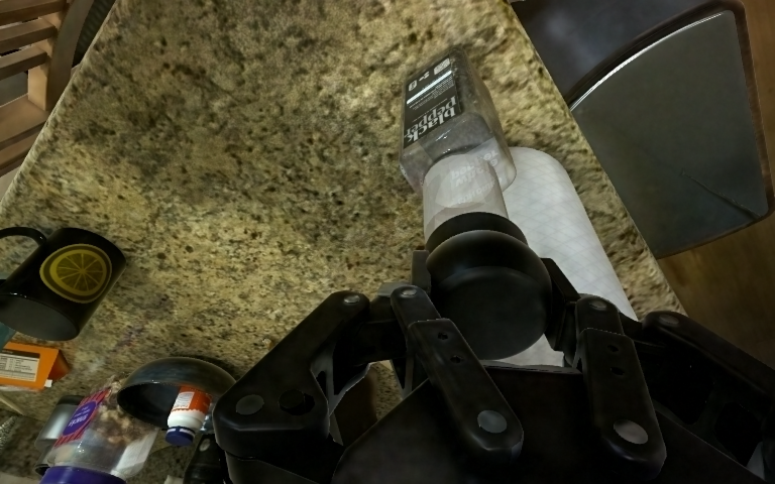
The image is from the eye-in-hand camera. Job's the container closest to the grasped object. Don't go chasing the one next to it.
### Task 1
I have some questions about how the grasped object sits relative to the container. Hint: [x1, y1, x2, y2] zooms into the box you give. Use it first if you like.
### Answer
[360, 110, 590, 340]
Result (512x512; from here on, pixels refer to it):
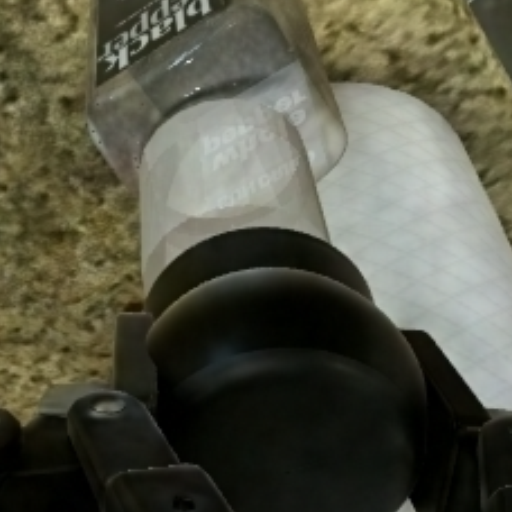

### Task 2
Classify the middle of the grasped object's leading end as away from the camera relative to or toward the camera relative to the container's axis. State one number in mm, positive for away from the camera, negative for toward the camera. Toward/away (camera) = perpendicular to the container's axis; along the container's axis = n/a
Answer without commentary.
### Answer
0.6

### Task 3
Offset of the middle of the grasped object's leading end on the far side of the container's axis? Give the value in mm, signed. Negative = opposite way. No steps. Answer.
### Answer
0.6

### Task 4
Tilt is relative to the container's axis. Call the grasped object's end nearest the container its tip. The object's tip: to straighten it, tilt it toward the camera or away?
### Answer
Toward, by 12°.

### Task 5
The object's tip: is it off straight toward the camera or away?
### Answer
Away, by 12°.
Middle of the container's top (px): (237, 279)
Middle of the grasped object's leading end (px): (255, 328)
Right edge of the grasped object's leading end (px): (374, 311)
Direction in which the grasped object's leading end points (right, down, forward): [0.09, -0.52, 0.85]
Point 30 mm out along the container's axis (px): (252, 384)
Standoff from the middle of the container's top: 14.7 mm
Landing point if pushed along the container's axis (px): (247, 280)
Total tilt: 12 deg
